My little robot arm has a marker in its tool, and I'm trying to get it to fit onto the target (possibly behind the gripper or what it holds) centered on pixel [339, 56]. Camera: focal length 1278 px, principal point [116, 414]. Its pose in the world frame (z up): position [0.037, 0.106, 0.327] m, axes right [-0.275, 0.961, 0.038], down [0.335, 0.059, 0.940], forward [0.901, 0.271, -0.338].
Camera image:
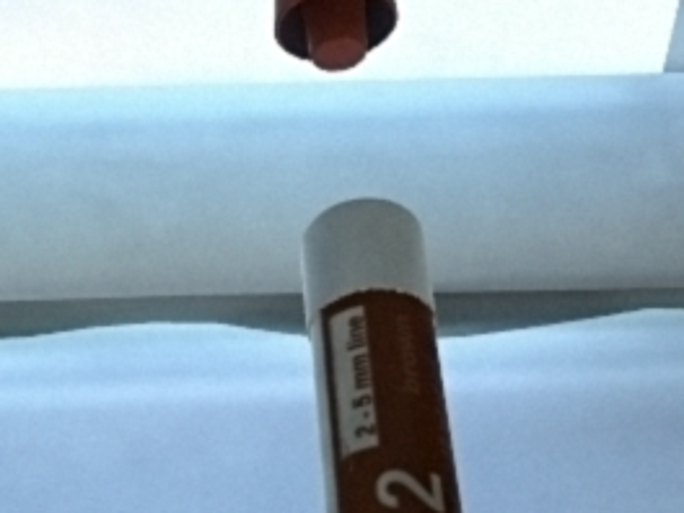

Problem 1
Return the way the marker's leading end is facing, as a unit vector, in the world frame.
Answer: [0.22, 0.11, -0.97]
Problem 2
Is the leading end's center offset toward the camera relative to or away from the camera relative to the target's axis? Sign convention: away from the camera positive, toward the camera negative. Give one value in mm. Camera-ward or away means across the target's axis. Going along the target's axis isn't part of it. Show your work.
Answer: Leading end at [360, 237], target at [339, 56]
Gap along the axis ≈ 28.8 mm
Pushed straight on, it lands at [341, 69]
Its miss has a component of 13.7 px away from the camera
Scale that way ≈ 3.79 px/mm
Offset = 13.7 / 3.79 = 3.6 mm
=> 3.6
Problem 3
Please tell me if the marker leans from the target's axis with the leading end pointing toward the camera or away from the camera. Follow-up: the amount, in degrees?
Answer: Away, 14 deg
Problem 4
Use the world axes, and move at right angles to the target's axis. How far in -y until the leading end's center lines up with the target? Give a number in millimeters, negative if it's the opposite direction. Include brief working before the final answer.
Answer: Move right ≈ -0.1 mm, along [-0.49, 0.87, 0.00]
Move away from the camera ≈ -3.6 mm, along [0.87, 0.49, 0.00]
y: -0.1 × 0.87 + -3.6 × 0.49 = -1.9 mm
=> 1.9
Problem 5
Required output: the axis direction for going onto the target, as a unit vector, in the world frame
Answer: [0.00, 0.00, -1.00]
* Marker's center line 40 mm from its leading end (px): [389, 472]
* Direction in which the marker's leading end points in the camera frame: [0.01, -0.83, 0.55]
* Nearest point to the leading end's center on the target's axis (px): [358, 225]
